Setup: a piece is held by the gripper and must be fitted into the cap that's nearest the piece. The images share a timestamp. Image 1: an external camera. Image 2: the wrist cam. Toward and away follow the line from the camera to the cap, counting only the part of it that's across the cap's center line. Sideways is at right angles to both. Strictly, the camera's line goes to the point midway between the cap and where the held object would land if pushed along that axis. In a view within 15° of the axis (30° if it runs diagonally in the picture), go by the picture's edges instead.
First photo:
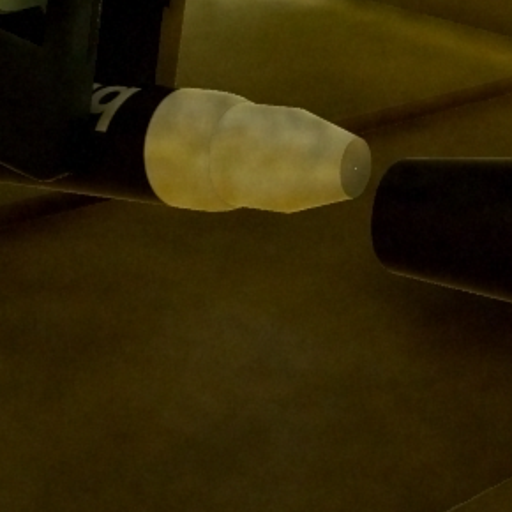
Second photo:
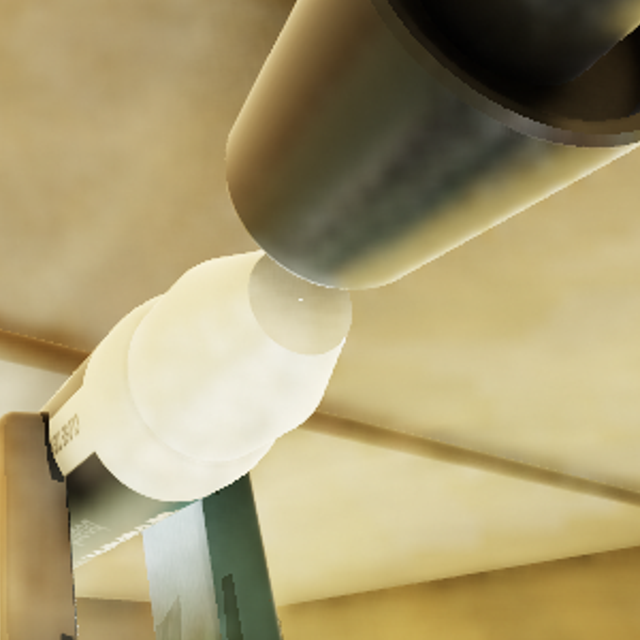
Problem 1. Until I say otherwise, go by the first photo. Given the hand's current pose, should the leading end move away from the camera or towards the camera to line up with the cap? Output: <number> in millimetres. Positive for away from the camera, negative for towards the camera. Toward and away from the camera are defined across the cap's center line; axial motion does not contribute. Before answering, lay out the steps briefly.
The first photo: leading end at (355, 167), cap at (399, 215)
The second photo: leading end at (300, 299), cap at (328, 185)
Let g be the gap along the axis, d the offset away from the first photo's camera, and s the offset downward in the first photo
s ≈ -5.5 mm
In the first photo it looks 6.6 mm out along the axis: 0.9 g - 0.44 d - 0.01 s = 6.6
In the second photo it looks 4.1 mm across the axis (right is positive): -0.93 d - 0.37 s = 4.1
Solving: g = 6.2 mm, d = -2.2 mm
Final answer: 2.2
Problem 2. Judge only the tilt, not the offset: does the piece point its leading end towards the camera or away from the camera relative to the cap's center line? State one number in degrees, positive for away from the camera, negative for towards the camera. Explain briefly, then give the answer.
Leading end at (355, 167)
30 mm back along its center line: (177, 146)
If it were straight, that would be at (173, 148)
The difference has a component of 3.8 px away from the camera
At about 4.43 px/mm, that's 3.8 / 4.43 = 0.9 mm
Its tail end leans asin(0.9 / 30) = 2° that way, so its leading end points towards the camera
Final answer: -2
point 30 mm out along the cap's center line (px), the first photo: (213, 191)
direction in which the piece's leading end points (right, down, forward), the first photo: [0.89, 0.10, -0.43]
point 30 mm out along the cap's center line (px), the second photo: (192, 327)
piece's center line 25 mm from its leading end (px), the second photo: (182, 394)
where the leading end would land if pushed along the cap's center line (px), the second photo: (338, 266)
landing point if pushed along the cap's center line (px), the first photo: (397, 172)
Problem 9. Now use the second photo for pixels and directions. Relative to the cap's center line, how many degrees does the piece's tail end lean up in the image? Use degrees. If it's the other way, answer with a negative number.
1
